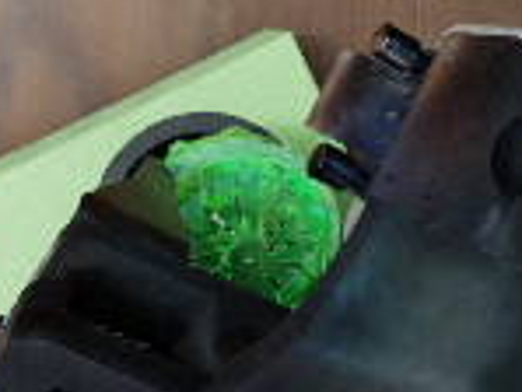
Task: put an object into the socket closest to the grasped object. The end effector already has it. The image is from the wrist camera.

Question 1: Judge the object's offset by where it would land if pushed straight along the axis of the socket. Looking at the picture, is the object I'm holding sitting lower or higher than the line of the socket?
higher
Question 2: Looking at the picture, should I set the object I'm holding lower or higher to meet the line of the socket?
lower
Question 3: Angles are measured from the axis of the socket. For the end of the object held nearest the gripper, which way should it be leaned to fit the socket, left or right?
right
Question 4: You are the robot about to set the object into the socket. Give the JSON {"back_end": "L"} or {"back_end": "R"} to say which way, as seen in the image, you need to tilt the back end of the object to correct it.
{"back_end": "R"}
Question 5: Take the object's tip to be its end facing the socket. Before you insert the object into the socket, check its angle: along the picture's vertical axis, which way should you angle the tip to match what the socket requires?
Down
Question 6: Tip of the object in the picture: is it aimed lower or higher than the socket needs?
higher
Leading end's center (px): (227, 213)
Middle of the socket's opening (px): (203, 219)
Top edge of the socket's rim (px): (202, 131)
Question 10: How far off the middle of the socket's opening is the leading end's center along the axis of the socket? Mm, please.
Unclear from this far: roughly 8 to 33 mm. A closer look would help.
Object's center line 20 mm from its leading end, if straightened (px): (243, 232)
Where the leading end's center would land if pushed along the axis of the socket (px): (215, 200)
